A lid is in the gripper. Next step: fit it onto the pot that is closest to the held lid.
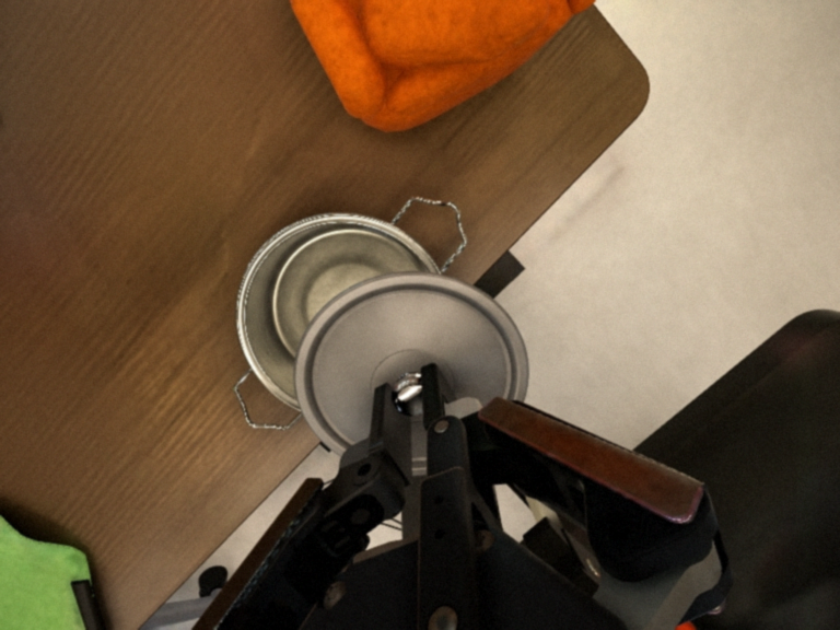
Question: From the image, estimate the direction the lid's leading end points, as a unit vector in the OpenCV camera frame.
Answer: [-0.04, -0.39, 0.92]
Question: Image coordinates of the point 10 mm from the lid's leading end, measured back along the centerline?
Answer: (411, 389)
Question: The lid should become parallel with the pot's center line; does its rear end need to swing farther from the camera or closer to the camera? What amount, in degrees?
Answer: closer, 8.9°
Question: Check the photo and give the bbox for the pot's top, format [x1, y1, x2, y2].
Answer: [234, 212, 453, 422]
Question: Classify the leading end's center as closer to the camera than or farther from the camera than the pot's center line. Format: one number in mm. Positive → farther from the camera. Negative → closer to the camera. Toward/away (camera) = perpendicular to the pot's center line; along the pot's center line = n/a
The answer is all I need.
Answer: 13.2
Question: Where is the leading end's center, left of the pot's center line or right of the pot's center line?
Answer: right
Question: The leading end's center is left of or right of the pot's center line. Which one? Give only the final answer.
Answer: right
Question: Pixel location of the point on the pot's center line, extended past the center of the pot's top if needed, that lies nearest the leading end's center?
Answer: (339, 337)
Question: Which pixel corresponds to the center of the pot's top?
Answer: (345, 323)
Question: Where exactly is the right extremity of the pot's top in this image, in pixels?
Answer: (452, 337)
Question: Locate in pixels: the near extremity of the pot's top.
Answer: (358, 213)
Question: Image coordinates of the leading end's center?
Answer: (410, 376)
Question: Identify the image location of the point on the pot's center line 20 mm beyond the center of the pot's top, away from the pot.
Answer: (340, 336)
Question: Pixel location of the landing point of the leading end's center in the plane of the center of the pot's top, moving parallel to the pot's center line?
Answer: (408, 358)
